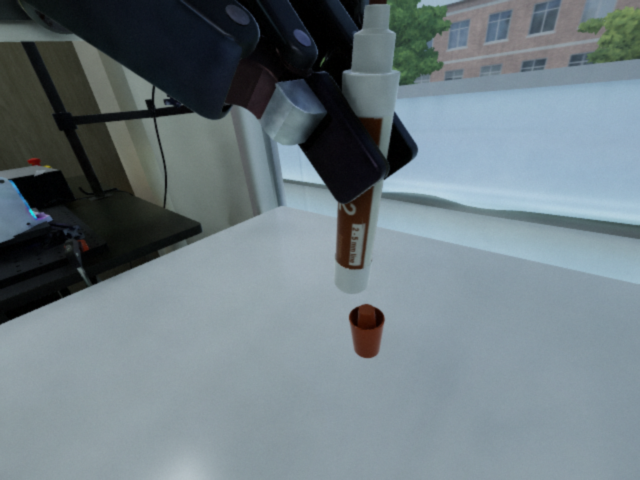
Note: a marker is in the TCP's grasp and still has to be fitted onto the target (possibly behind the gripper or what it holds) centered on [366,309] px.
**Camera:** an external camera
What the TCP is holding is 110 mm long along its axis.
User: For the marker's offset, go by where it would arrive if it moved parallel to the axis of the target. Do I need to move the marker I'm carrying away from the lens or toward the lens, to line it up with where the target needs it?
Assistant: I need to move it toward the lens.
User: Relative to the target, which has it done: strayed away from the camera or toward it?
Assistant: away
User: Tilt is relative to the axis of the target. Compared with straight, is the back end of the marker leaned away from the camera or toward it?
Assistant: Toward the camera
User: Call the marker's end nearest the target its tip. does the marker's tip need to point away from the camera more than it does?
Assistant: no
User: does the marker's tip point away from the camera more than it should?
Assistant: yes
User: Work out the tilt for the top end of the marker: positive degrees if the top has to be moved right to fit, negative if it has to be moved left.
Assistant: -5°
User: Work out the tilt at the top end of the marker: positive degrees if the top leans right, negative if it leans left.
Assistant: +5°
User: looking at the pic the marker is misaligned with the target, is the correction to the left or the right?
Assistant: to the right
